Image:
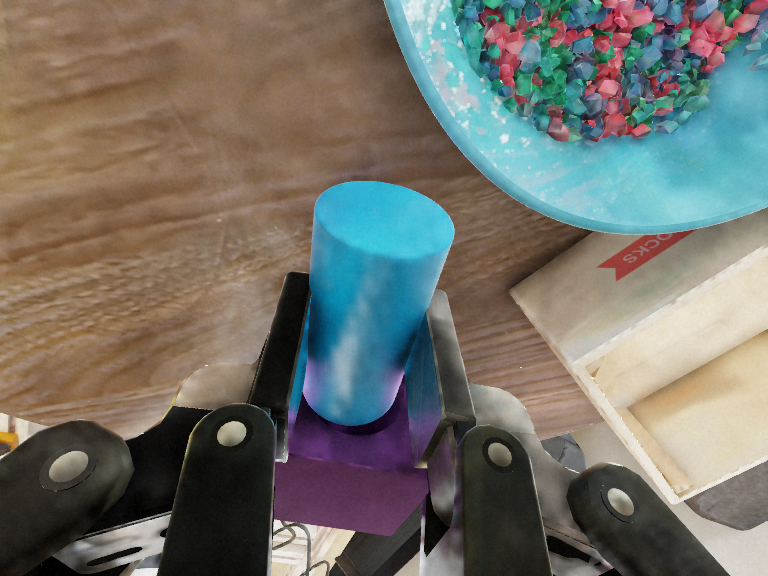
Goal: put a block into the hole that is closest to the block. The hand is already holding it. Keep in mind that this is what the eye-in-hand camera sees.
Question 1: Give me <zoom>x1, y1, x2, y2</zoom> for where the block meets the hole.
<zoom>150, 150, 500, 500</zoom>
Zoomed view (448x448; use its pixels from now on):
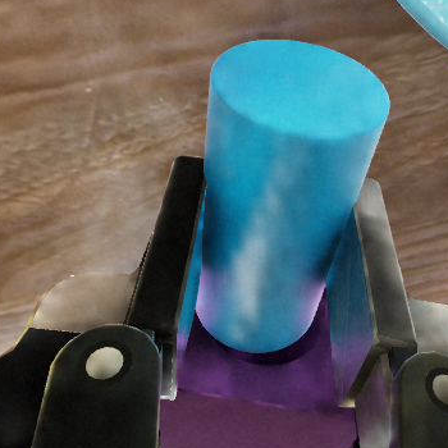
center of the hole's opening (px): (264, 303)
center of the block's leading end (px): (255, 297)
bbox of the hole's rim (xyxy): [200, 253, 325, 364]
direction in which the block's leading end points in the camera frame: [-0.18, 0.74, 0.64]
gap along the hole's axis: 5 mm
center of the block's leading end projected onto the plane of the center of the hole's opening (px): (252, 307)

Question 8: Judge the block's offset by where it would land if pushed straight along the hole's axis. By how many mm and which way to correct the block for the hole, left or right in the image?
2 mm right

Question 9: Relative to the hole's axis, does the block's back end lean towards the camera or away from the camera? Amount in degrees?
0.0 degrees

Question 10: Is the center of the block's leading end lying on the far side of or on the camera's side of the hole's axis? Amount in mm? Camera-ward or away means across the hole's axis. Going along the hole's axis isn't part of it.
2 mm to the camera's side

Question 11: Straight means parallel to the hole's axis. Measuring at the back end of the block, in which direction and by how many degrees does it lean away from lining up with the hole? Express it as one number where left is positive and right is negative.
+3.8°
